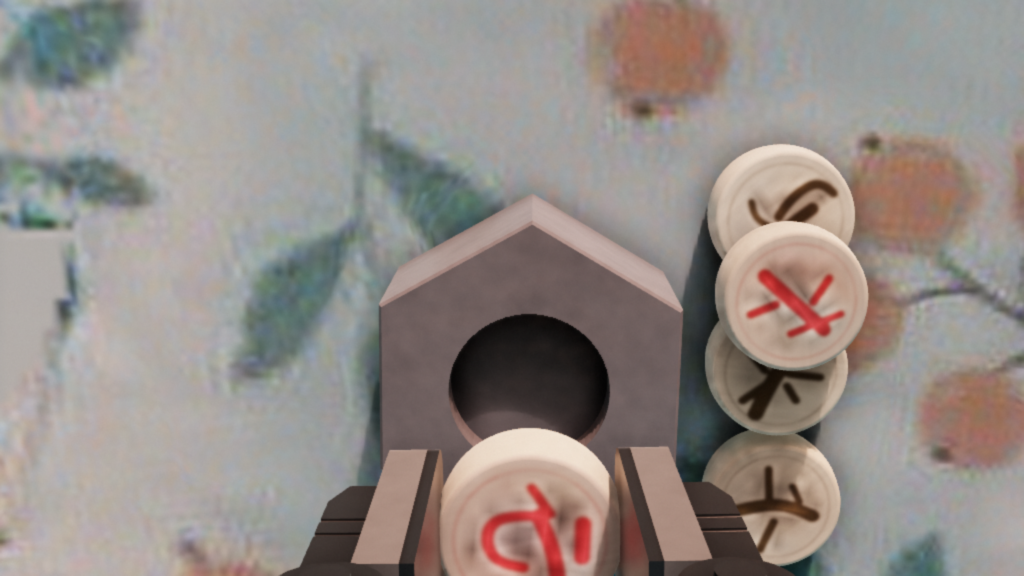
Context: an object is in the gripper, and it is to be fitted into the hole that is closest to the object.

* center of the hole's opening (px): (529, 392)
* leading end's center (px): (529, 509)
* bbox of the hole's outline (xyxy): [448, 314, 609, 468]
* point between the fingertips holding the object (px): (529, 538)
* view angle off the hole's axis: 18°
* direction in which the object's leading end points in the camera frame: [0.01, -0.23, 0.97]

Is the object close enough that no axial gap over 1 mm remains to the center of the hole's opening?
no
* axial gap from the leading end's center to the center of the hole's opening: 30.1 mm
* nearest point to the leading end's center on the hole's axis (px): (528, 460)
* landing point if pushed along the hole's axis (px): (529, 434)

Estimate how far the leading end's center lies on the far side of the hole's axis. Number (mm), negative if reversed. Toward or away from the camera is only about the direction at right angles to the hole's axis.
7.2

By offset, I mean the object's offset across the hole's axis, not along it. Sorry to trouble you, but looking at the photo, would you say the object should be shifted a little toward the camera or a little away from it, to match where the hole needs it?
toward

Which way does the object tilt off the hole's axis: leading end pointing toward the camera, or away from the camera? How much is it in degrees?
0°
